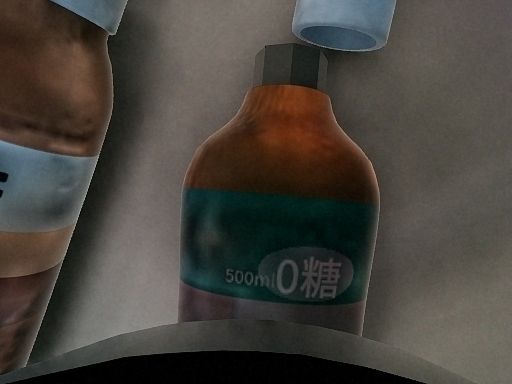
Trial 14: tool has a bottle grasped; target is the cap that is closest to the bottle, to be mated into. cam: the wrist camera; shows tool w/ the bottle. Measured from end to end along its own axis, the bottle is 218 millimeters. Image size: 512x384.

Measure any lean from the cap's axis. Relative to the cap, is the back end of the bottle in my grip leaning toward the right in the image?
Yes

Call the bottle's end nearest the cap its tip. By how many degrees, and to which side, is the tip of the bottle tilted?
6° to the left

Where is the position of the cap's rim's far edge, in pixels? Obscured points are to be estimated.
(333, 48)

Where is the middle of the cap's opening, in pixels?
(337, 38)

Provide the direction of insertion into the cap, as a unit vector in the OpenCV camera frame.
[0.18, -0.97, -0.14]

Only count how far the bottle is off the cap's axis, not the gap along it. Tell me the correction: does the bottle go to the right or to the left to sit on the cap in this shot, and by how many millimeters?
To the right, 13.4 millimeters

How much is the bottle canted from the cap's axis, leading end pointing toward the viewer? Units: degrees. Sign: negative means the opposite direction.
-10

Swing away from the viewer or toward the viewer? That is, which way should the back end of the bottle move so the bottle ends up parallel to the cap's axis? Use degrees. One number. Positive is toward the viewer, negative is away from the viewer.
-10

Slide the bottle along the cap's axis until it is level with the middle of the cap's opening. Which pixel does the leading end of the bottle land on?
(295, 38)

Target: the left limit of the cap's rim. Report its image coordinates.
(300, 32)

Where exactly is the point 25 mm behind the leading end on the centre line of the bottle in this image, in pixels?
(285, 131)

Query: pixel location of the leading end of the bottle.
(291, 58)

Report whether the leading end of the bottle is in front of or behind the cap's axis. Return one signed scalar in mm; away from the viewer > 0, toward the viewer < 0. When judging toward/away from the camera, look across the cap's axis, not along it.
8.3

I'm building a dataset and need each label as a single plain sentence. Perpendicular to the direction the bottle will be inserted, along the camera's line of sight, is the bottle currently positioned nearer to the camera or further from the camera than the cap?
It is positioned further from the camera.

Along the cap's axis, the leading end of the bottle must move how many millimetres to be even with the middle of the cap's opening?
6.4 mm

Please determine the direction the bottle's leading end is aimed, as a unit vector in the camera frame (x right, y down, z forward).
[0.09, -1.00, 0.04]
